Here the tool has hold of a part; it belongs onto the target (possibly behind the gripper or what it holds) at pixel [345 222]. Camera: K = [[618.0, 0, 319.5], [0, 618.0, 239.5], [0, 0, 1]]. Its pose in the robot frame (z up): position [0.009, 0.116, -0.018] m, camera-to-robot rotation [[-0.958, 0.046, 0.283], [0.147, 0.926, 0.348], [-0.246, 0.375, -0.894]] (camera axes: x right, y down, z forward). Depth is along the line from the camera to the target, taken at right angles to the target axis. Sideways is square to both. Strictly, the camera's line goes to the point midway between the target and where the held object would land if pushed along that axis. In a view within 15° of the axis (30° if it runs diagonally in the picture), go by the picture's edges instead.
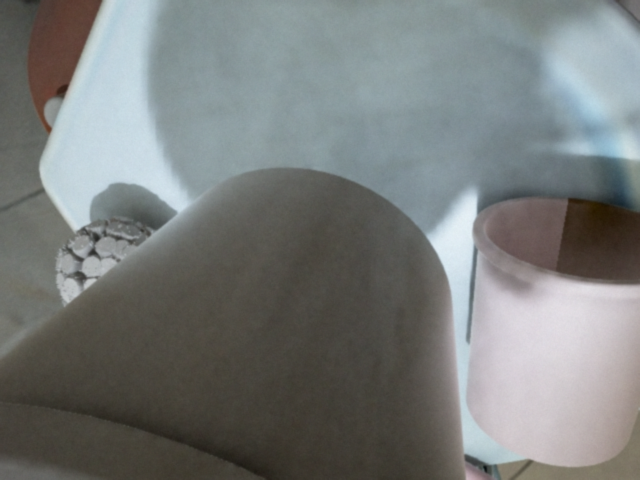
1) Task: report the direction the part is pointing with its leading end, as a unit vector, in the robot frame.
[-0.01, -0.15, -0.99]

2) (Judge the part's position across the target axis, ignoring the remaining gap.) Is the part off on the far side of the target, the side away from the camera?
No

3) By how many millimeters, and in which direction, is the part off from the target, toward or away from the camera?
8 mm toward the camera

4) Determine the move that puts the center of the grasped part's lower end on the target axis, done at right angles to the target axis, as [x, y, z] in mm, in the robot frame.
[6.9, 5.4, 0.0]

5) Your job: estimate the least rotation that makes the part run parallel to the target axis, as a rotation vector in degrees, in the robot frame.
[8, -1, 0]

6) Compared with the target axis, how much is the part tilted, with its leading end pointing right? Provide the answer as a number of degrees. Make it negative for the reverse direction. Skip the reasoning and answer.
-4

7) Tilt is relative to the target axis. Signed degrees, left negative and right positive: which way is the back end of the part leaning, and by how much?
+4°

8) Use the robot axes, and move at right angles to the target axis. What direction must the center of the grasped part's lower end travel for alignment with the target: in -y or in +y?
+y

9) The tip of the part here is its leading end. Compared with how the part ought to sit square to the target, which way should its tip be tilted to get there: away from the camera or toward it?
Away from the camera

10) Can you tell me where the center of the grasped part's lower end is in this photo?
(304, 299)

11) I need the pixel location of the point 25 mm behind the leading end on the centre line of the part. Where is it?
(289, 333)

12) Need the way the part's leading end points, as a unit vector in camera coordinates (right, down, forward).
[0.23, -0.51, 0.83]

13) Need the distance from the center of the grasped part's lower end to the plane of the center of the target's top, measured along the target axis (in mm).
120

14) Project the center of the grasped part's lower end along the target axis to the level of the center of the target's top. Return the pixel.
(354, 213)
